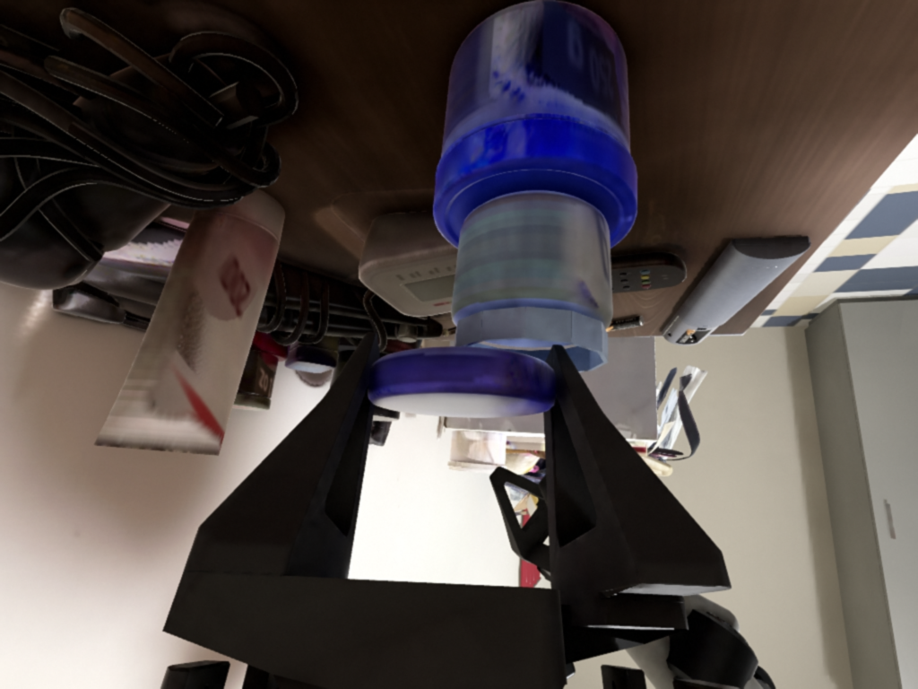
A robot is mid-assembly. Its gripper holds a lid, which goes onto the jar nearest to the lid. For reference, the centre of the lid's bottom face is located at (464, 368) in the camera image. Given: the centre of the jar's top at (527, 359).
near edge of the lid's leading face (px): (457, 342)
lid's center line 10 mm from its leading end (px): (462, 398)
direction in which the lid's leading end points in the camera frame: [0.05, -0.96, 0.28]
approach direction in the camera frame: [0.08, -0.96, 0.26]
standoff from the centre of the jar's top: 6.6 mm
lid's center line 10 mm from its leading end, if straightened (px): (461, 398)
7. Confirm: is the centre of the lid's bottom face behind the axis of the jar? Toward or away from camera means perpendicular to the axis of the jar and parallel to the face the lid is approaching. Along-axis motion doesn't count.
no
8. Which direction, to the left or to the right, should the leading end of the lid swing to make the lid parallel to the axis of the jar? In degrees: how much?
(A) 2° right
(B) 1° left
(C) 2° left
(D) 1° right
A
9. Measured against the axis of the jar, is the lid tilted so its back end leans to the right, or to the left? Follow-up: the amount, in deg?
right, 2°
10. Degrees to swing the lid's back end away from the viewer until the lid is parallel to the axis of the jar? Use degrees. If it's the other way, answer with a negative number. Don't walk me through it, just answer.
1
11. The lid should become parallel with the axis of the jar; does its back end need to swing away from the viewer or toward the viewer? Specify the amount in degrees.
away, 1°
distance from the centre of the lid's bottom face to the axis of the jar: 23.7 mm
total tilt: 2°
